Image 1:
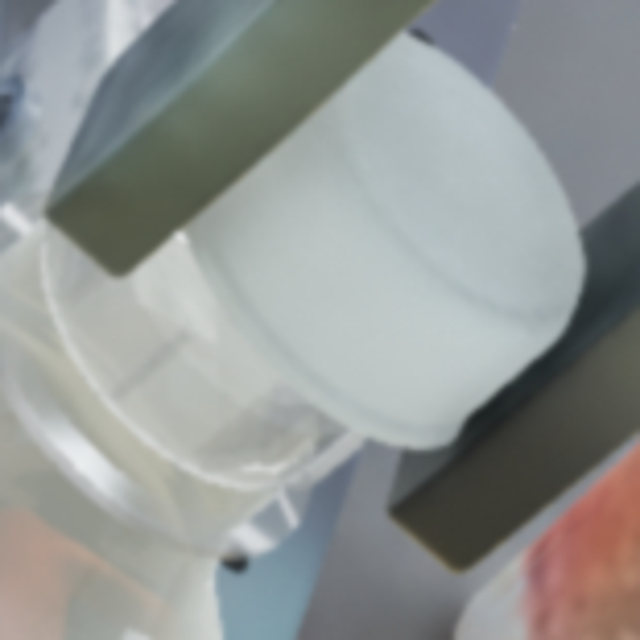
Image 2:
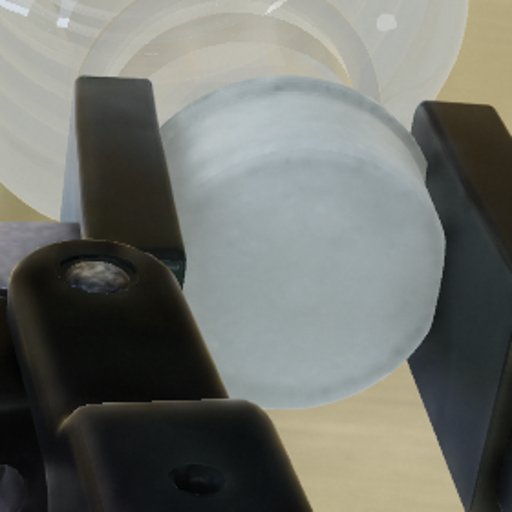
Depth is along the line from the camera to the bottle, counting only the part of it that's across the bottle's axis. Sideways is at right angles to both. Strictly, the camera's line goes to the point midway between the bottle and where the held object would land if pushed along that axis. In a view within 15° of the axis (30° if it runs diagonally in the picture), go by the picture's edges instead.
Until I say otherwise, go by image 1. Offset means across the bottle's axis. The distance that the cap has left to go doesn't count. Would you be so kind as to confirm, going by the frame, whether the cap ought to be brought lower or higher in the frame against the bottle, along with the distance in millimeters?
Higher, 3.4 mm
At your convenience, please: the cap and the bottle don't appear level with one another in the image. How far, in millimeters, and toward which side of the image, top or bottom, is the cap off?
Toward the bottom, 3.4 mm
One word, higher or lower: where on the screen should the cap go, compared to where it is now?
higher
